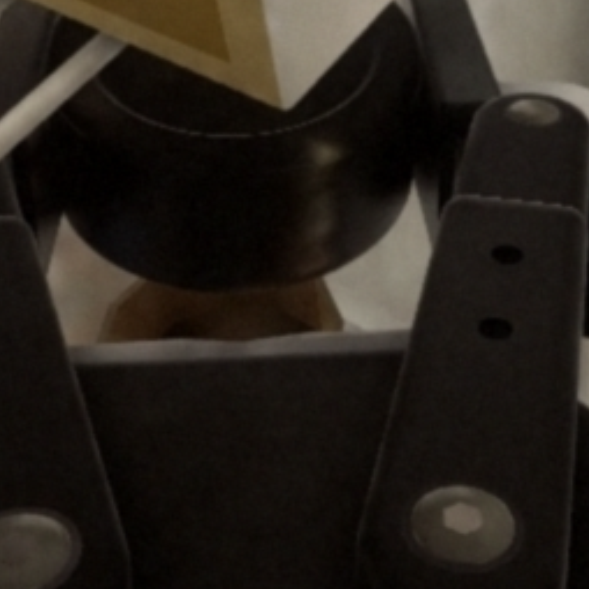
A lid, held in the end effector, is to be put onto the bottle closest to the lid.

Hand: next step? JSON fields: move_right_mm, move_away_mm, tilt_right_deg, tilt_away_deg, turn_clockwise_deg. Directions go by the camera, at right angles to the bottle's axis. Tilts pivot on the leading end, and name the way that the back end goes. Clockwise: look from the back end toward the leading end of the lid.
{"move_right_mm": -8.0, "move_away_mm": 8.5, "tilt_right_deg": -8, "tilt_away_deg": -5, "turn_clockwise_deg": 0}
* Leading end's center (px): [236, 163]
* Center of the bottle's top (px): [217, 340]
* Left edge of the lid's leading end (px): [53, 188]
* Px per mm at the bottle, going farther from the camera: 5.4
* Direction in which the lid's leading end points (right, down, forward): [-0.04, 0.81, 0.58]
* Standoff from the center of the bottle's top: 46 mm
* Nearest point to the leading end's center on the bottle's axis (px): [163, 131]
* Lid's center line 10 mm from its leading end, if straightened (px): [224, 106]
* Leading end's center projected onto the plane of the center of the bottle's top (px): [280, 372]
